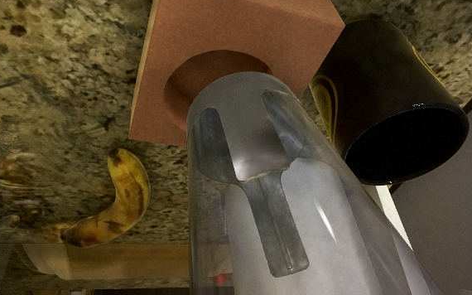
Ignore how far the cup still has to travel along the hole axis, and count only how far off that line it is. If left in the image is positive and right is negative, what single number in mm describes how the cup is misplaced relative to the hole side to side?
-10.9 mm

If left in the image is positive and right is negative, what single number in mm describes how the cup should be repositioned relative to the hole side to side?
+10.9 mm

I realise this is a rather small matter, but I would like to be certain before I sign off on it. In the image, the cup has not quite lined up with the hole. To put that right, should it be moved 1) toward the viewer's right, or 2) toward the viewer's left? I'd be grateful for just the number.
2

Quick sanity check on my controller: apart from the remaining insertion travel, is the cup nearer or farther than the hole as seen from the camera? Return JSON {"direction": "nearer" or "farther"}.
{"direction": "nearer"}

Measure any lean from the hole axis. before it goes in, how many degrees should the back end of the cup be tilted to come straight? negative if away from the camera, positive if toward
-6.0°

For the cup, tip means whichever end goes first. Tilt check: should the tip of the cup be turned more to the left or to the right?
right

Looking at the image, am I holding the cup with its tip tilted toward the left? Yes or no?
Yes
